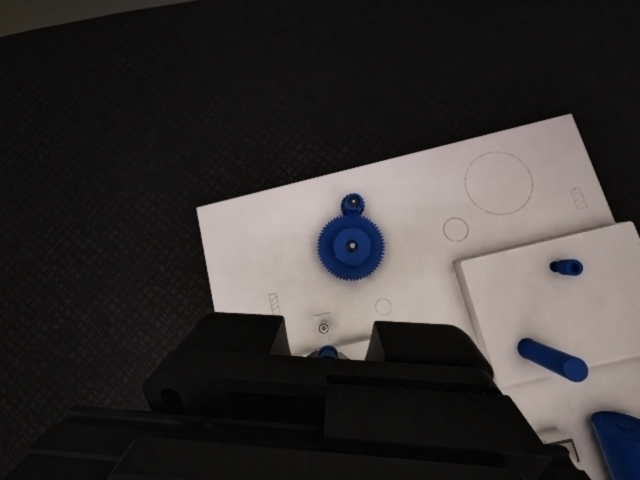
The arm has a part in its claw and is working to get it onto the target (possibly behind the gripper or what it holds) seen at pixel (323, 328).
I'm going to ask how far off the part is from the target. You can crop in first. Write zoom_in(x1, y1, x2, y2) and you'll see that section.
zoom_in(290, 290, 390, 390)
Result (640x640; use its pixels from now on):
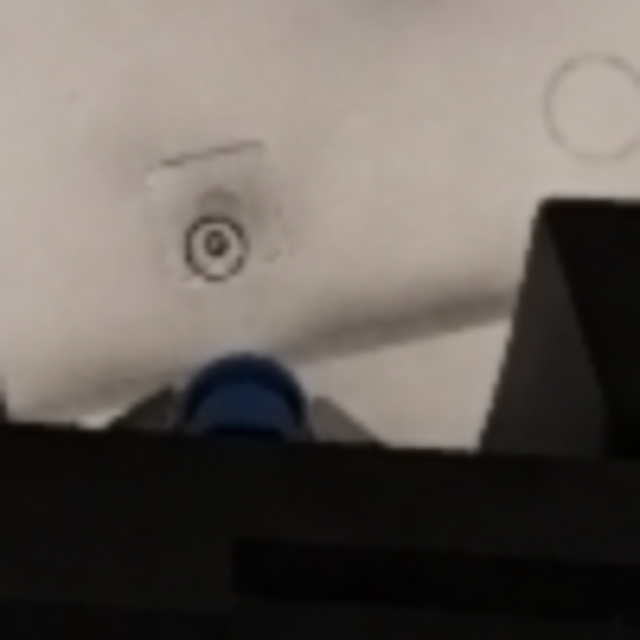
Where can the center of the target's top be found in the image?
(215, 248)
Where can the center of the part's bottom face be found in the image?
(245, 420)
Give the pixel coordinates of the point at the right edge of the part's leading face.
(311, 426)
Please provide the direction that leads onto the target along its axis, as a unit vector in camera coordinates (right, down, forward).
[0.05, 0.10, 0.99]
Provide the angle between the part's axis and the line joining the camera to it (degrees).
23.8 deg
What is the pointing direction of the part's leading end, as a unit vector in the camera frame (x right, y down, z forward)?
[0.05, 0.07, 1.00]
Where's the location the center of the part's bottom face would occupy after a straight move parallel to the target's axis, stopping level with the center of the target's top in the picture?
(248, 315)
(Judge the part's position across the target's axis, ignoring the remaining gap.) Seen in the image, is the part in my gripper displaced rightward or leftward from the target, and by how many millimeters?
Rightward, 5.0 mm
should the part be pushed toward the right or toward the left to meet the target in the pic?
toward the left
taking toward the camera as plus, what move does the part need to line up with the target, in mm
+8.2 mm
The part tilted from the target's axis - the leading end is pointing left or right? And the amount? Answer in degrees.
Unclear from this view: somewhere between 33.0 deg left and 12.0 deg right. A closer look or another angle would help.
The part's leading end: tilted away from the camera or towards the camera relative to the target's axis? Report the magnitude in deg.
Hard to tell from this view: somewhere between 14.0 deg towards and 32.0 deg away. I'd look again from closer, or from another side.
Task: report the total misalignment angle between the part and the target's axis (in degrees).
1.8 deg
